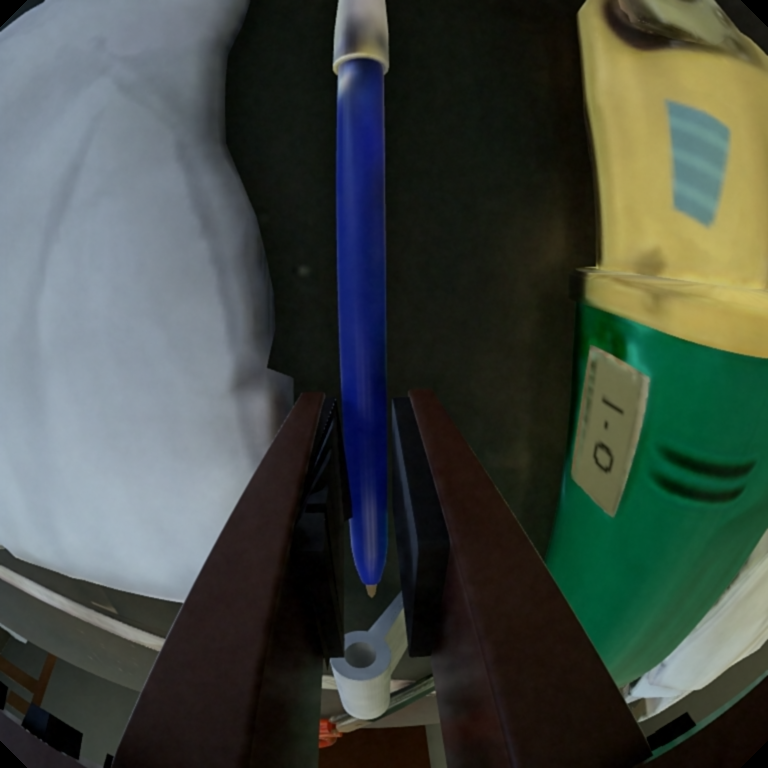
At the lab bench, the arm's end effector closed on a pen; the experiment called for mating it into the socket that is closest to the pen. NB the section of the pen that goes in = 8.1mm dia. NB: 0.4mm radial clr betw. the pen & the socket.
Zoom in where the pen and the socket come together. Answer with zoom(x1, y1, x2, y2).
zoom(250, 510, 460, 720)
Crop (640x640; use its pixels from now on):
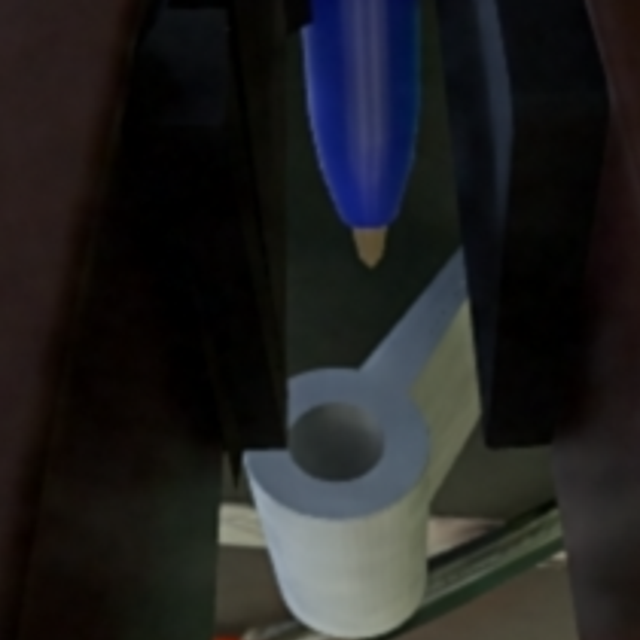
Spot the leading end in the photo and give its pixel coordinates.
(371, 268)
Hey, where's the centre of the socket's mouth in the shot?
(336, 441)
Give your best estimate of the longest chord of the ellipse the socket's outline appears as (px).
98
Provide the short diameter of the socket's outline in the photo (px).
79
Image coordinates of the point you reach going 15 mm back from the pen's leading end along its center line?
(365, 149)
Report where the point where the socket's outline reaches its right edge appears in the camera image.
(385, 438)
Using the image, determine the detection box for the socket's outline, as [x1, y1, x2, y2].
[287, 402, 385, 482]
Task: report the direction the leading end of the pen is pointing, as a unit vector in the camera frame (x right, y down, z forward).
[0.01, 0.96, 0.30]
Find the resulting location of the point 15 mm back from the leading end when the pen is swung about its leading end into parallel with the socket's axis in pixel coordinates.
(367, 158)
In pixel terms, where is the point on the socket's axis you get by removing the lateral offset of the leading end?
(326, 351)
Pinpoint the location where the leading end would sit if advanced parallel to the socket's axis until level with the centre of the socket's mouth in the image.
(375, 365)
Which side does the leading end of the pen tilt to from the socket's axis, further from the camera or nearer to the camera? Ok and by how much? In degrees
3° nearer
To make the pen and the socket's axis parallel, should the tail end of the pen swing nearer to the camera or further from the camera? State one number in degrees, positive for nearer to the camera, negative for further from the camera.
3
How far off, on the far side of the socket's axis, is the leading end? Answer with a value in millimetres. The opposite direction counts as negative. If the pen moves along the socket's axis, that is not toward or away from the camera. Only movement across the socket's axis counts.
8.4
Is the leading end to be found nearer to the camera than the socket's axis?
No
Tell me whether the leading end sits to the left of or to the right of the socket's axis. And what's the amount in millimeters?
4.2 mm right
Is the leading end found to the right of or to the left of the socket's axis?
Right
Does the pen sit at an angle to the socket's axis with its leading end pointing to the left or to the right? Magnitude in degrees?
0°
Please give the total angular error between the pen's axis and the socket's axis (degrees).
3
